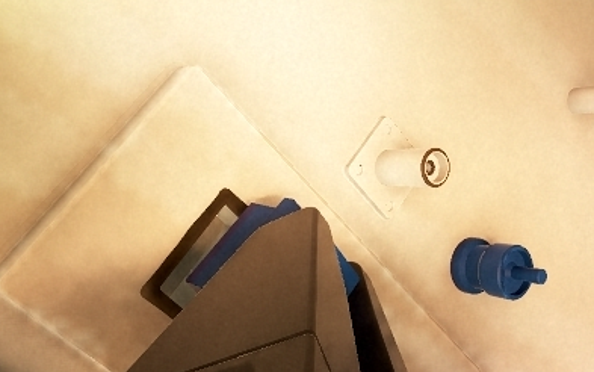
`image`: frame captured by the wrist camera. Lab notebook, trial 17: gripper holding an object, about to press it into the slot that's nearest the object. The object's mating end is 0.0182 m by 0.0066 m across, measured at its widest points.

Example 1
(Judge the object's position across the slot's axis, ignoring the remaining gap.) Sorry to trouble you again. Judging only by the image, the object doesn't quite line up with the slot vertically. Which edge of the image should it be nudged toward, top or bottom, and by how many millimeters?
Bottom, 1.9 mm
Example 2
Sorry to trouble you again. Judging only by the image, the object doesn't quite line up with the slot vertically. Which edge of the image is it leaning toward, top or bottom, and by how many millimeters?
Top, 1.9 mm
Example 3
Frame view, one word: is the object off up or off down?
up
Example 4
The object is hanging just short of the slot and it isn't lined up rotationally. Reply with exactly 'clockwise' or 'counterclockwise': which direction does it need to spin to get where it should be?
counterclockwise
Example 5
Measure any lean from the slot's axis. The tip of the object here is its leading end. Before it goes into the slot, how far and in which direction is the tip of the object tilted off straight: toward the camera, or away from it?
7° toward the camera
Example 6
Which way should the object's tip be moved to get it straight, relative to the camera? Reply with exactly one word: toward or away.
away
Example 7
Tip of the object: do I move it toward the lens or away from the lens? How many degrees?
Away from the lens, 7°
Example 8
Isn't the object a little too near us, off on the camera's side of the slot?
No
